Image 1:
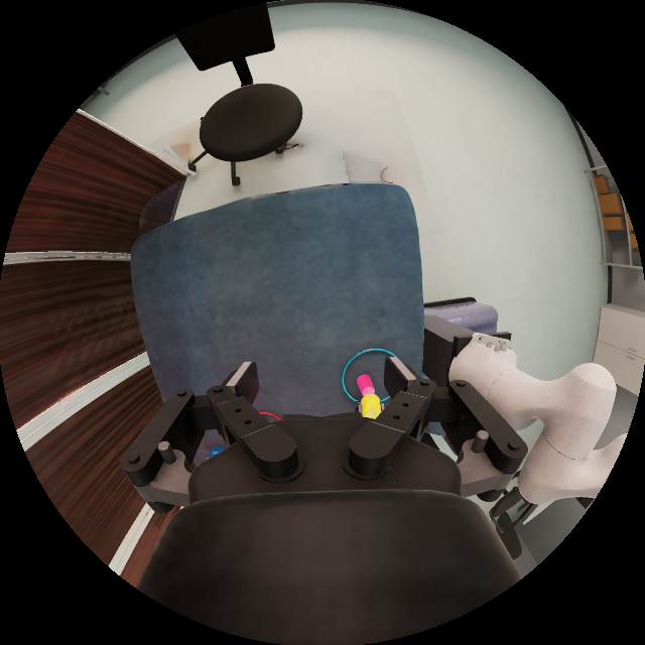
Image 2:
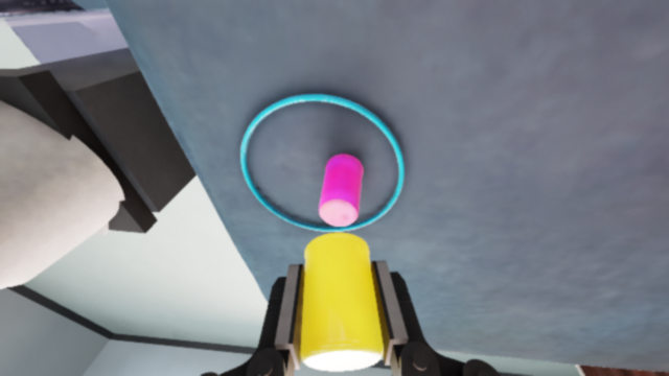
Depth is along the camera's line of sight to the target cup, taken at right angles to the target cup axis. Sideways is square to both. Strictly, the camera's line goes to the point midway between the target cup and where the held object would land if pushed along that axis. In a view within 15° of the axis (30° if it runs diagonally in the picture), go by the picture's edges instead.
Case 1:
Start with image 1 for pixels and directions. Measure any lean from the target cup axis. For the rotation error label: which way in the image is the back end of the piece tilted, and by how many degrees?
Left, 8°
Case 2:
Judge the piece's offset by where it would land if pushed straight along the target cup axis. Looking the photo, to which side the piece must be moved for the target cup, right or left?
Right
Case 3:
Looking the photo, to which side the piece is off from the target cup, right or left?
Left
